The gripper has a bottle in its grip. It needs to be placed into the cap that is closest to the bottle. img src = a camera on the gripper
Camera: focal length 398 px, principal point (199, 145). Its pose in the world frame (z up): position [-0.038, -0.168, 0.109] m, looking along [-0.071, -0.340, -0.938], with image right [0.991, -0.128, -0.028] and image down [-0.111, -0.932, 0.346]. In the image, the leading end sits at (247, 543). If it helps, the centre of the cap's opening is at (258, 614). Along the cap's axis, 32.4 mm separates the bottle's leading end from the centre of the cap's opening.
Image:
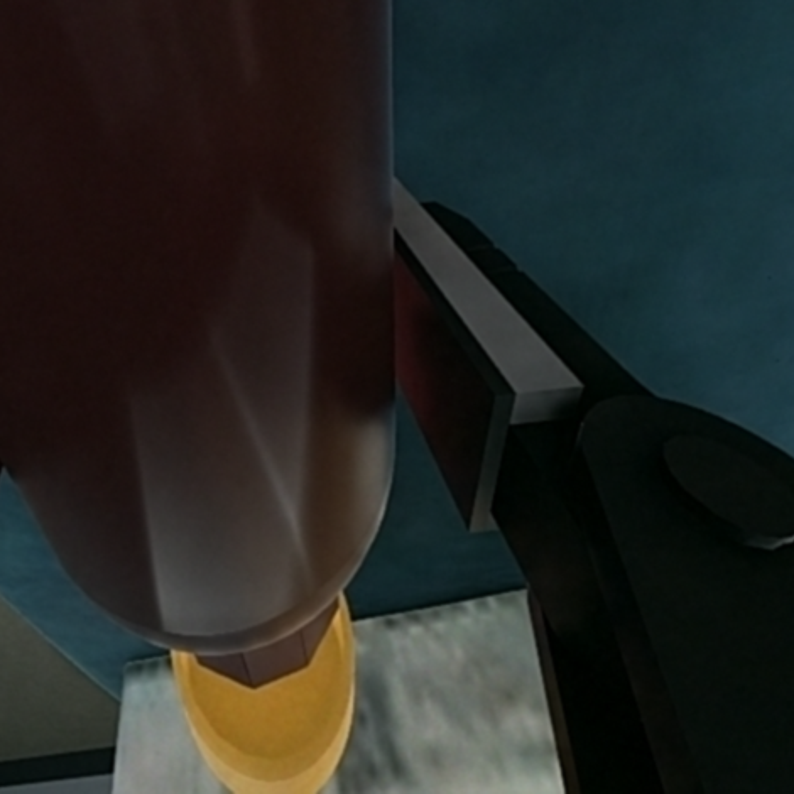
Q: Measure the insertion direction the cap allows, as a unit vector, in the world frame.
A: [0.00, -1.00, 0.00]
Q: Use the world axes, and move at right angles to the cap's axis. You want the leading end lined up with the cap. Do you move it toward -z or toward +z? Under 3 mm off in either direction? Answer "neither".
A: neither
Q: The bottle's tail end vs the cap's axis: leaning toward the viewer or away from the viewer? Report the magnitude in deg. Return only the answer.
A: toward, 1°
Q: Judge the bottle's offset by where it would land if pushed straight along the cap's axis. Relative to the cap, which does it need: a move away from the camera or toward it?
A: away
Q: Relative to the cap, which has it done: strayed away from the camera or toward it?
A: toward
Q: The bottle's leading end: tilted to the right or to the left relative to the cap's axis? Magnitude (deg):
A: right, 3°
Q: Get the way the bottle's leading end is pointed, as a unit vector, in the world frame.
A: [0.05, -1.00, -0.02]
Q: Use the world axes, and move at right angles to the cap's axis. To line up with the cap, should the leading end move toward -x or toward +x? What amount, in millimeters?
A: -x, 0.2 mm
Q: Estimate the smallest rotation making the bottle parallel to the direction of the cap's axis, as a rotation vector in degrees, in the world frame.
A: [-1, 0, -3]
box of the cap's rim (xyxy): [179, 518, 343, 758]
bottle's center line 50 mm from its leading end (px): (205, 372)
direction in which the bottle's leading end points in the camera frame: [0.18, 0.92, 0.36]
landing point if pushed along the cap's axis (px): (259, 624)
